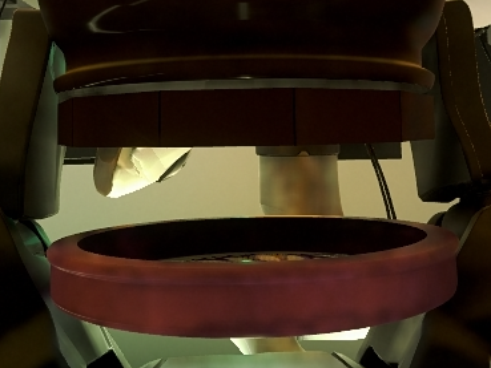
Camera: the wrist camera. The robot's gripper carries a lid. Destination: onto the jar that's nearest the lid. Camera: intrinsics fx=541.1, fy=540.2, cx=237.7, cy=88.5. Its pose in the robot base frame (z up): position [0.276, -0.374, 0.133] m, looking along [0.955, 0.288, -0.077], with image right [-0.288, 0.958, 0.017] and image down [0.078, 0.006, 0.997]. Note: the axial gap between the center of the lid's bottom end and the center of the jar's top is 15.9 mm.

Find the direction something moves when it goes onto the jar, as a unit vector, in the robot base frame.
[0.00, 0.00, -1.00]
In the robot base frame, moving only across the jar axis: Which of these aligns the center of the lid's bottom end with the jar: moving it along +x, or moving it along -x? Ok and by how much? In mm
-x, 3.1 mm
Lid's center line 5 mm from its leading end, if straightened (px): (251, 262)
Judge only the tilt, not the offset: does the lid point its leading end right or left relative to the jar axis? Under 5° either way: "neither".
neither
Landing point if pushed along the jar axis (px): (249, 140)
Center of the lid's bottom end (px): (251, 232)
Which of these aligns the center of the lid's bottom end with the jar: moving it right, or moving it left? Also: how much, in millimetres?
Left, 0.9 mm
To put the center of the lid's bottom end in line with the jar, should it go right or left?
Left
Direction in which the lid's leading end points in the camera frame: [-0.03, -0.99, 0.14]
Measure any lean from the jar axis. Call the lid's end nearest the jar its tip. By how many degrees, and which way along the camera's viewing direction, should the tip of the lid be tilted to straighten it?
4° toward the camera
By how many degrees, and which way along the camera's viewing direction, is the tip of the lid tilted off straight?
4° away from the camera
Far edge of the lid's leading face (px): (250, 215)
